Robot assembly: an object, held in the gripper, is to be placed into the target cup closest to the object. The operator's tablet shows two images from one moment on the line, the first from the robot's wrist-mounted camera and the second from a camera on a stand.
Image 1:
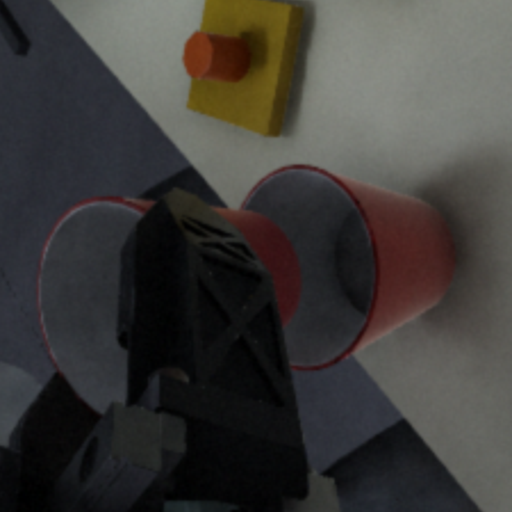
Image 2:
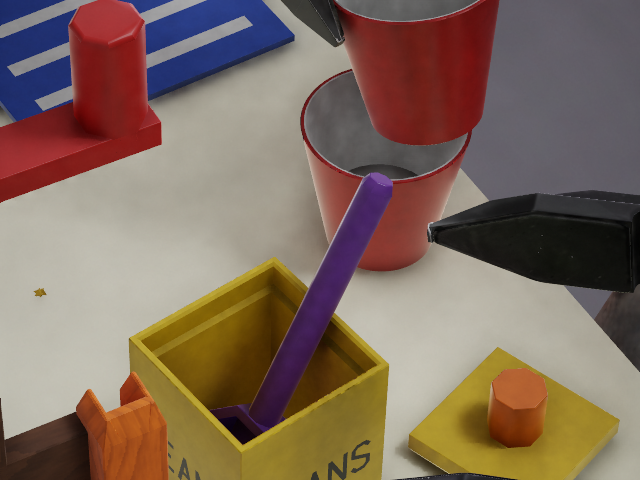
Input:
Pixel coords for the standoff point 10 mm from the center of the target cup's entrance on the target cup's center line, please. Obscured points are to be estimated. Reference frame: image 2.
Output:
(387, 98)
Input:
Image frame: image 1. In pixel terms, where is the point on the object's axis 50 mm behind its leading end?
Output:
(113, 317)
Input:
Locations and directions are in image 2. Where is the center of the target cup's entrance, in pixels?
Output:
(386, 122)
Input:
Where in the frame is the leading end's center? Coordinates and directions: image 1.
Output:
(246, 275)
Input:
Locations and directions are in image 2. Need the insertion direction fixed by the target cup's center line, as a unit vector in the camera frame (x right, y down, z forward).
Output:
[-0.02, 0.69, 0.72]
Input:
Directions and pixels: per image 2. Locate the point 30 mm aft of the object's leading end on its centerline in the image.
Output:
(418, 32)
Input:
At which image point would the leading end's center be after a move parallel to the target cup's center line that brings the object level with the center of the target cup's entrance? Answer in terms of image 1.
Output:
(263, 273)
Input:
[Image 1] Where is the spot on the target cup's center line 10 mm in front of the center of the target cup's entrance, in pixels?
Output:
(270, 271)
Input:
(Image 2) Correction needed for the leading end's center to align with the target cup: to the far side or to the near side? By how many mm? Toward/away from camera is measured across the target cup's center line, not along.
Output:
Far side, 1.7 mm
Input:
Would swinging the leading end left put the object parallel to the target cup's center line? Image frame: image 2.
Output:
Yes
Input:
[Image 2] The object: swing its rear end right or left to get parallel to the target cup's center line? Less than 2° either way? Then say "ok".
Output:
Right
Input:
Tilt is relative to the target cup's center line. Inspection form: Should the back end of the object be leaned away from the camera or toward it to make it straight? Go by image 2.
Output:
The back end should be leaned 9.0° toward the camera.
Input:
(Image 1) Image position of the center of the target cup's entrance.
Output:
(297, 268)
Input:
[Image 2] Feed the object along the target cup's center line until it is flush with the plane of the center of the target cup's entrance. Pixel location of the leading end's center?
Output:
(425, 128)
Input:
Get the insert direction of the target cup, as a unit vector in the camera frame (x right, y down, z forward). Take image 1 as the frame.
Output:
[0.82, 0.01, 0.58]
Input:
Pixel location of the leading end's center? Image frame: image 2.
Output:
(426, 113)
